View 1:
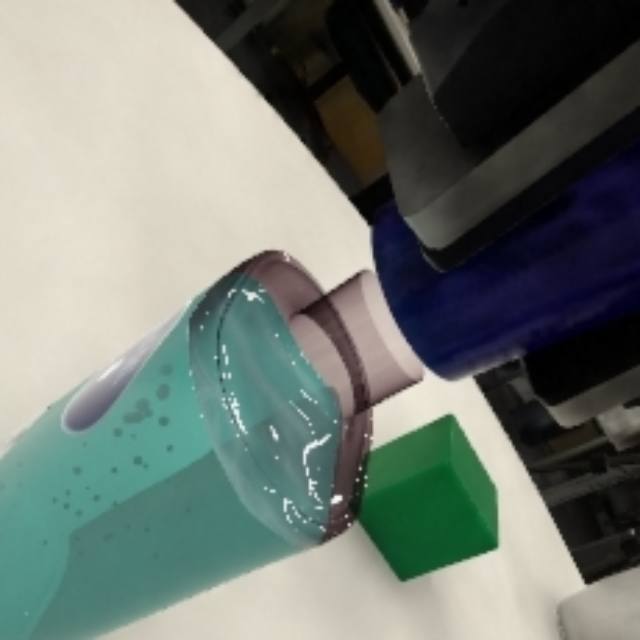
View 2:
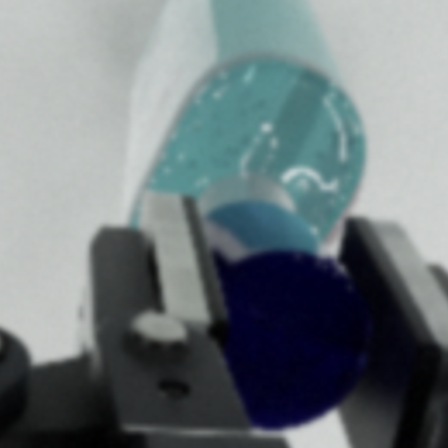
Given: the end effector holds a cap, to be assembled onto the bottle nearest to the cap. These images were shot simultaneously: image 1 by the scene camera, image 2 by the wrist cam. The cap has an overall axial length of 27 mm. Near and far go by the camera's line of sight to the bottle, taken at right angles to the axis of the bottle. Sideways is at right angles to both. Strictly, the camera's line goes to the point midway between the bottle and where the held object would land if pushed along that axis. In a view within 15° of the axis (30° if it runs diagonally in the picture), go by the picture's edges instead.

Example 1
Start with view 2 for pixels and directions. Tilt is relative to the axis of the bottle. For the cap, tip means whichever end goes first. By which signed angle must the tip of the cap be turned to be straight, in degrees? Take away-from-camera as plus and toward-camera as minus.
-7.9°

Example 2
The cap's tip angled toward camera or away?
away

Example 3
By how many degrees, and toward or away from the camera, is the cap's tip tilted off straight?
7.9 degrees, away from the camera.

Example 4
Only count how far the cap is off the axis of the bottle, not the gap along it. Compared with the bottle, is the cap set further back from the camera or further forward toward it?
Further back

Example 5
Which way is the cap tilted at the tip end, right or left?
Left

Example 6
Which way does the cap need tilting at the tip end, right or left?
Right

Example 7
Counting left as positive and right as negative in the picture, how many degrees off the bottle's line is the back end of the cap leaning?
-5.9°
